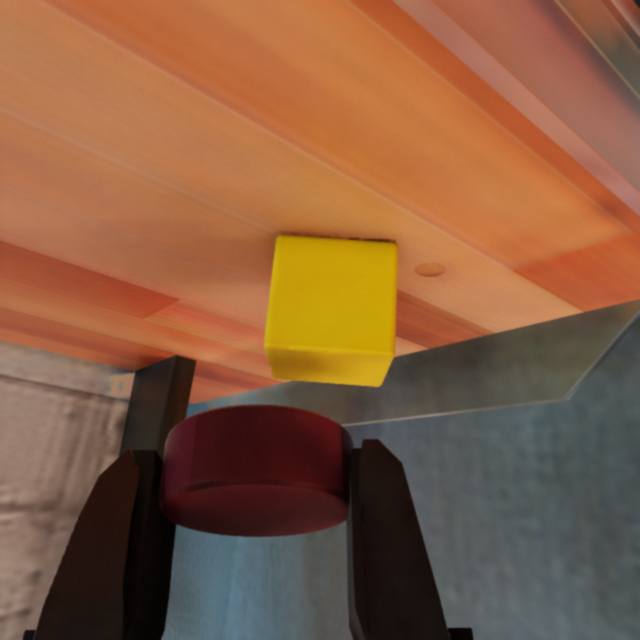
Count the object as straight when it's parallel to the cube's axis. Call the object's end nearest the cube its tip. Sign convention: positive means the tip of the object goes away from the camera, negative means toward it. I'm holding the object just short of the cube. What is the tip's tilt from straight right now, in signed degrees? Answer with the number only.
14
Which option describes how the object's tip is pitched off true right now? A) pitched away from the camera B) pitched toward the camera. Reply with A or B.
A
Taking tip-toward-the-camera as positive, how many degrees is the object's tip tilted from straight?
-14 degrees
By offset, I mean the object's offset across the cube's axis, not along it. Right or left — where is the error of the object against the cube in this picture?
Left
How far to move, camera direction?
3.4 mm away from the camera.
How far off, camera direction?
3.4 mm too close to the camera.
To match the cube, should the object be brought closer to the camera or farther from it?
Farther
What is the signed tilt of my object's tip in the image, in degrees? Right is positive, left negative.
-5°
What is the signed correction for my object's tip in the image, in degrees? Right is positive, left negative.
5°
